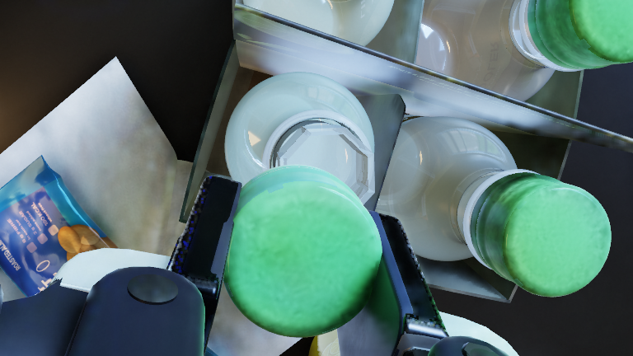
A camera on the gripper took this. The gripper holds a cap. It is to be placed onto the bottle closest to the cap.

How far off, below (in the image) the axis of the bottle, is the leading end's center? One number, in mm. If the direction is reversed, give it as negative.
8.8
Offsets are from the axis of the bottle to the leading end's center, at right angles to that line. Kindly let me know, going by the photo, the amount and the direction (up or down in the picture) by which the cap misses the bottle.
Down, 8.8 mm
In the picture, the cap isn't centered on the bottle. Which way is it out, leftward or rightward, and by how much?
Leftward, 7.9 mm
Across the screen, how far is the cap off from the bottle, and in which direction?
7.9 mm to the left
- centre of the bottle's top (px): (328, 175)
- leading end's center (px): (294, 234)
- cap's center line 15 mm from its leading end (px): (302, 257)
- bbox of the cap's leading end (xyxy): [223, 164, 364, 303]
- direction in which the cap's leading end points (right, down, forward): [-0.11, -0.14, 0.98]
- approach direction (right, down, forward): [-0.11, -0.14, 0.98]
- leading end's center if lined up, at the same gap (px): (338, 186)
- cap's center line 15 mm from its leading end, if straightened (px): (302, 257)
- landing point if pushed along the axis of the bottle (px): (289, 218)
